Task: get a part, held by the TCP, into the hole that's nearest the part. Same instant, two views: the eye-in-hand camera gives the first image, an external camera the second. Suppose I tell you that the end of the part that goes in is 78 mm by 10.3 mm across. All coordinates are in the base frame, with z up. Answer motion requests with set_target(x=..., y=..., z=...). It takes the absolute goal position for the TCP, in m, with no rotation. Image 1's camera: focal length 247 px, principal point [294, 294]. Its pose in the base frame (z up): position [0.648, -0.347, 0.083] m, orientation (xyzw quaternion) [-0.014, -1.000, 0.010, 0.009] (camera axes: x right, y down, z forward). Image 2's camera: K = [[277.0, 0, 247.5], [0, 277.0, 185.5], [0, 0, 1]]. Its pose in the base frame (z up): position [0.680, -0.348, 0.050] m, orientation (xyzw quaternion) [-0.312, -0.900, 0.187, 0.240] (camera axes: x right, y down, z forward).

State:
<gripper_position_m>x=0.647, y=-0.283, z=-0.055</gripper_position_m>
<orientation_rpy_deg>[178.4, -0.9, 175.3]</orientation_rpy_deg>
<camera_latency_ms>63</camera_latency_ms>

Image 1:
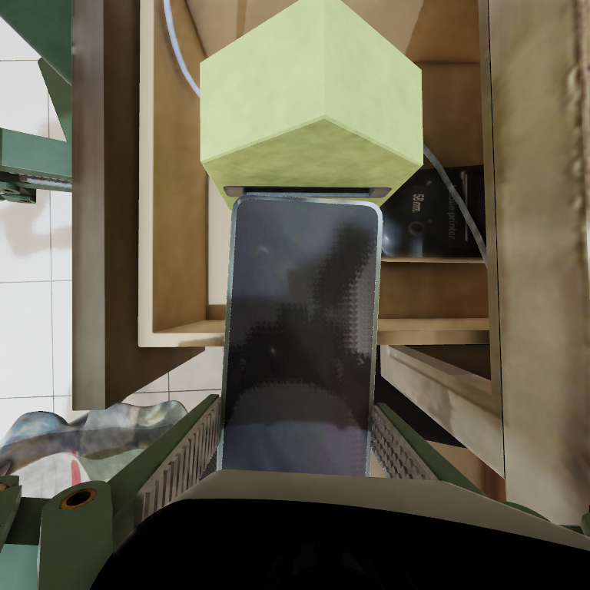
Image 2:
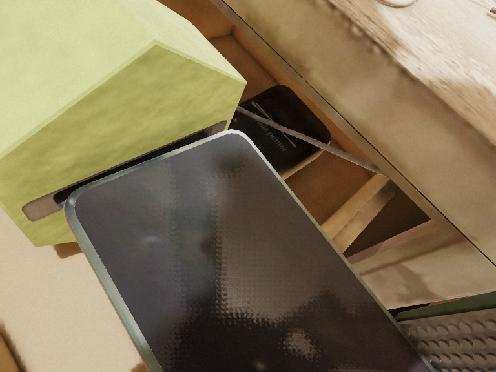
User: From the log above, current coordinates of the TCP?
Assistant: x=0.647, y=-0.283, z=-0.055
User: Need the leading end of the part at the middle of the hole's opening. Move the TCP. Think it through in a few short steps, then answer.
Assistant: Now at x=0.647, y=-0.283, z=-0.055
Move by x=-0.001, y=-0.013, z=-0.020
x: 0.647 - 0.001 = 0.646
y: -0.283 - 0.013 = -0.296
z: -0.055 - 0.020 = -0.075
So: set_target(x=0.646, y=-0.296, z=-0.075)
